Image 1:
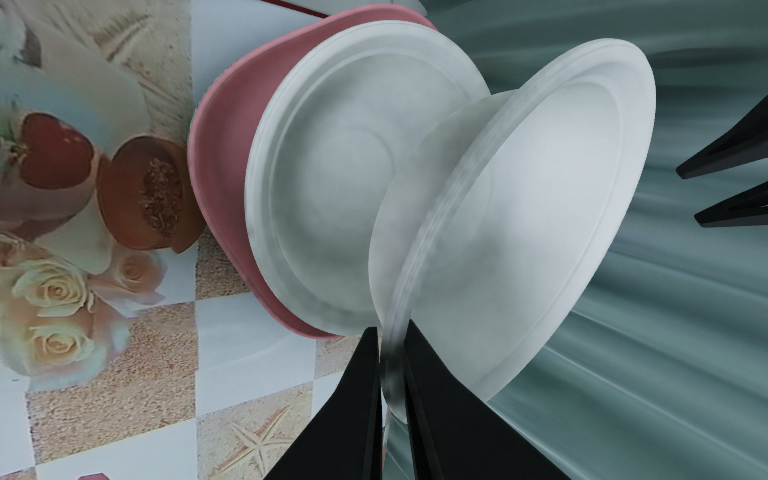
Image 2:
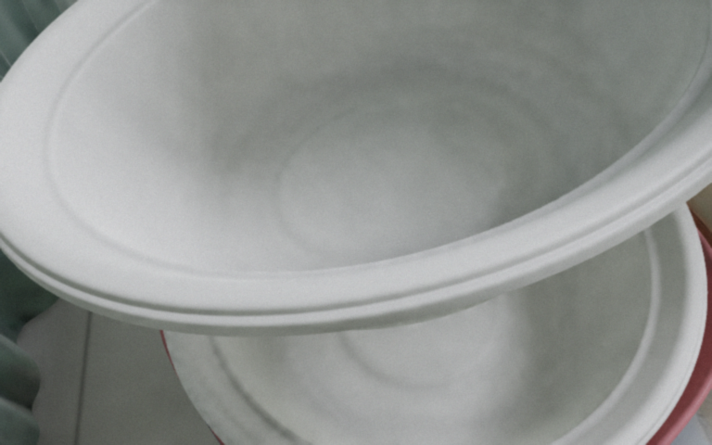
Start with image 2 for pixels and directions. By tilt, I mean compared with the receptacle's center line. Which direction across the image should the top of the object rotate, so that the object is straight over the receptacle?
Right

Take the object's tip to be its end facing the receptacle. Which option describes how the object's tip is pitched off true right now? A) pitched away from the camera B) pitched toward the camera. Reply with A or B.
B

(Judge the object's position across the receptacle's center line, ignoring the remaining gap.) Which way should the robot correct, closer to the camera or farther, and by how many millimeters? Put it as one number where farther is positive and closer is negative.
-2 mm

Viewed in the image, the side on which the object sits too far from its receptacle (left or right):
Left
